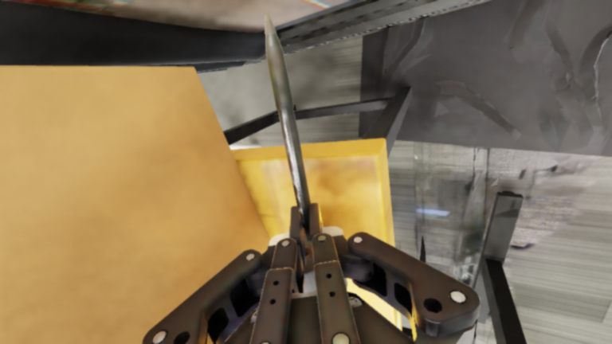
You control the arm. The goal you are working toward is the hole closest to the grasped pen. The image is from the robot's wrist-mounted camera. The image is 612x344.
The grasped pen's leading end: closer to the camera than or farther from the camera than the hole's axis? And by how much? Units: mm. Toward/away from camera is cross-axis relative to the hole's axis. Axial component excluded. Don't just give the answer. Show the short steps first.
Leading end at (310, 238), hole at (303, 252)
Gap along the axis ≈ 11.3 mm
Pushed straight in, it lands at (315, 251)
Its miss has a component of 3.6 px closer to the camera
Scale that way ≈ 0.76 px/mm
Offset = 3.6 / 0.76 = 4.7 mm
Final answer: 4.7 mm closer

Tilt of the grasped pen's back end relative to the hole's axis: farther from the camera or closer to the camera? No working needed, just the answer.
closer

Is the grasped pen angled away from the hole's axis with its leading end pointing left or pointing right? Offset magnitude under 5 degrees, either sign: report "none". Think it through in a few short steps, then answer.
Leading end at (310, 238)
50 mm back along its center line: (298, 175)
If it were straight, that would be at (287, 177)
The difference has a component of 10.8 px right
At about 1.5 px/mm, that's 10.8 / 1.5 = 7.2 mm
Its back end leans asin(7.2 / 50) = 8° that way, so its leading end points left
Final answer: left

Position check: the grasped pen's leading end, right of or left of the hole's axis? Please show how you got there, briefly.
Leading end at (310, 238), hole at (303, 252)
Gap along the axis ≈ 11.3 mm
Pushed straight in, it lands at (315, 251)
Its miss has a component of 11.3 px right
Scale that way ≈ 1.34 px/mm
Offset = 11.3 / 1.34 = 8.4 mm
Final answer: right

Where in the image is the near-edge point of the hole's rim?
(305, 256)

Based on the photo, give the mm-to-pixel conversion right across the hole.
1.3

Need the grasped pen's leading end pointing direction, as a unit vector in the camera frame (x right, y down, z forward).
[0.17, 0.93, 0.33]

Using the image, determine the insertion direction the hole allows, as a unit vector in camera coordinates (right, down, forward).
[0.32, 0.90, 0.28]

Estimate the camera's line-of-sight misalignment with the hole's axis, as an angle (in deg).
57

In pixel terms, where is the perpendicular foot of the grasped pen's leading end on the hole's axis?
(299, 240)
